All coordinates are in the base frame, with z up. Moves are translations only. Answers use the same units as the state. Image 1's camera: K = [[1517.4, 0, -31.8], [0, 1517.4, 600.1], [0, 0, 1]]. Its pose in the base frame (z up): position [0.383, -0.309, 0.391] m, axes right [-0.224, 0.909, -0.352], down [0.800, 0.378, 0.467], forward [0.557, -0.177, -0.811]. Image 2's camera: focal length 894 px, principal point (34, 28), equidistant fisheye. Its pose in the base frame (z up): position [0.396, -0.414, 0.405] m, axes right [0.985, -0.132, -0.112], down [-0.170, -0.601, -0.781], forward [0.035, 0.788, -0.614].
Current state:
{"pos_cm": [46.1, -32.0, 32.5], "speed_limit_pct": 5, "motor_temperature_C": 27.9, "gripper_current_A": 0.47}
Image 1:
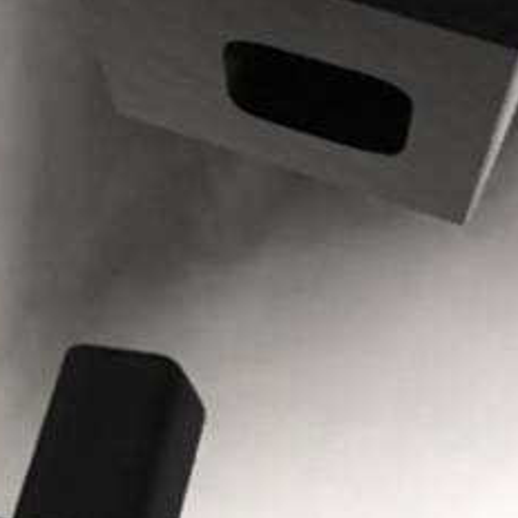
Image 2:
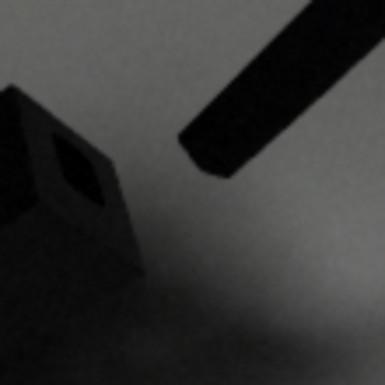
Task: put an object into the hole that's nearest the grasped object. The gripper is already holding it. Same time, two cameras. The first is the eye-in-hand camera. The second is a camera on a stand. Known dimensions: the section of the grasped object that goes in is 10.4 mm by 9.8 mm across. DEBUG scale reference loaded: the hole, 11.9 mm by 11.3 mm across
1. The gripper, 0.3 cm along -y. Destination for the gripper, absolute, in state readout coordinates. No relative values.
[46.1, -32.3, 32.5]
